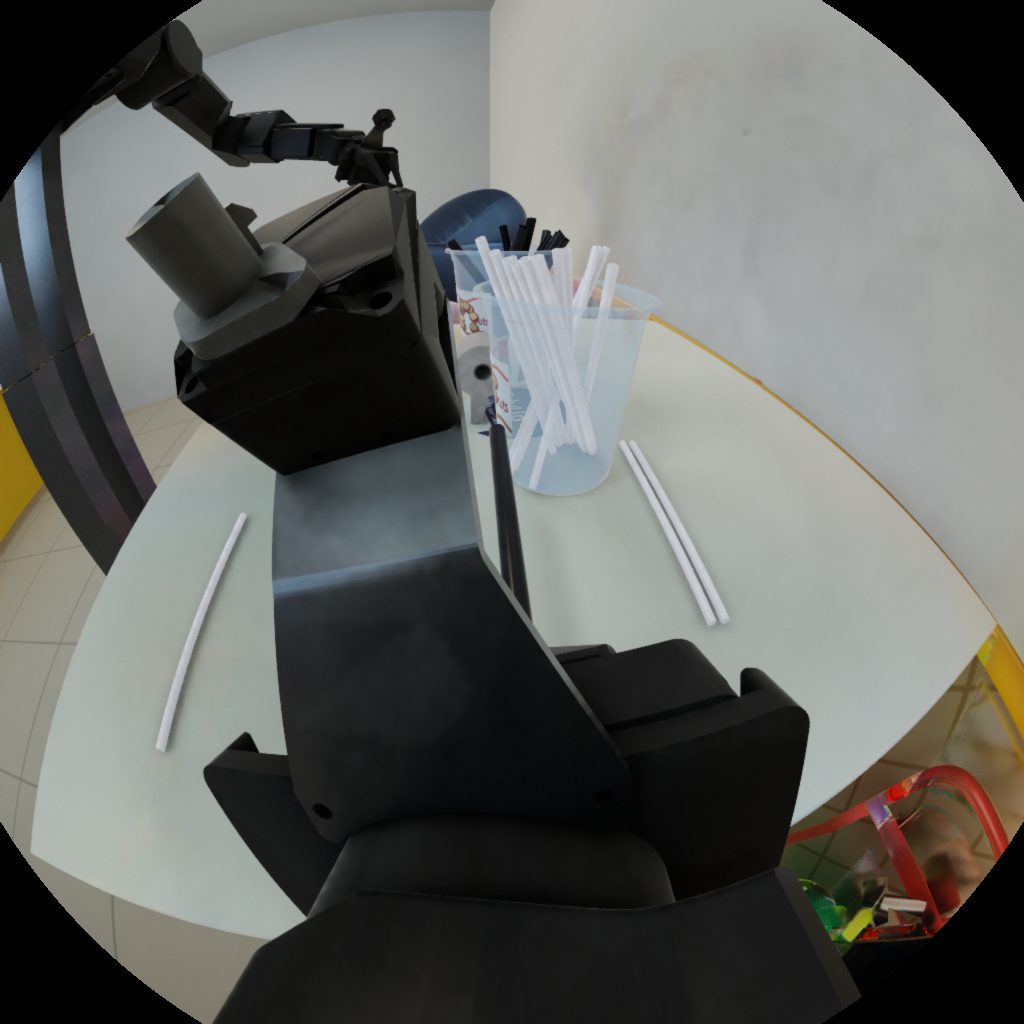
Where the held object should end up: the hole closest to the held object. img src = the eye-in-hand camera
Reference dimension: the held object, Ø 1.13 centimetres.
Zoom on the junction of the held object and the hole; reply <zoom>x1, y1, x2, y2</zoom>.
<zoom>420, 360, 560, 500</zoom>
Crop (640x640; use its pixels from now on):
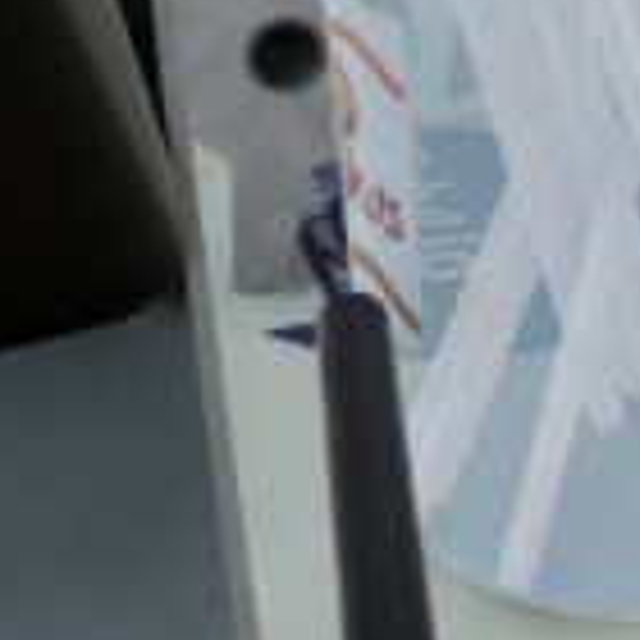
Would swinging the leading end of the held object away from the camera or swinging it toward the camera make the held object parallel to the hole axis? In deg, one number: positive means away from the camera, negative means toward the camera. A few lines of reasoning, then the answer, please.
If it were straight, the held object would be seen about 30° from end-on
It's seen about 30° from end-on
Its rear end leans 30 - 30 = 0°
So: 0
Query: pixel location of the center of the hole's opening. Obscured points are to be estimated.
[286, 56]
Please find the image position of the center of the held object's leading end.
[353, 324]
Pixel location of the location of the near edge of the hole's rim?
[282, 24]
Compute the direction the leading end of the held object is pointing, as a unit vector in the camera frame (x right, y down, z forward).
[-0.08, -0.65, 0.75]
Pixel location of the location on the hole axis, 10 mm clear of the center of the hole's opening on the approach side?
[287, 74]
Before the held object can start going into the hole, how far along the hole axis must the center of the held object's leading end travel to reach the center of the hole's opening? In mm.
Unclear at this size: about 107 to 147 mm. A closer look would settle it.
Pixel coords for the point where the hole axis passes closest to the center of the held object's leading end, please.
[314, 327]
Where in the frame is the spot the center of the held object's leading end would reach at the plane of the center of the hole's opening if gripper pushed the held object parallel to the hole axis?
[314, 54]
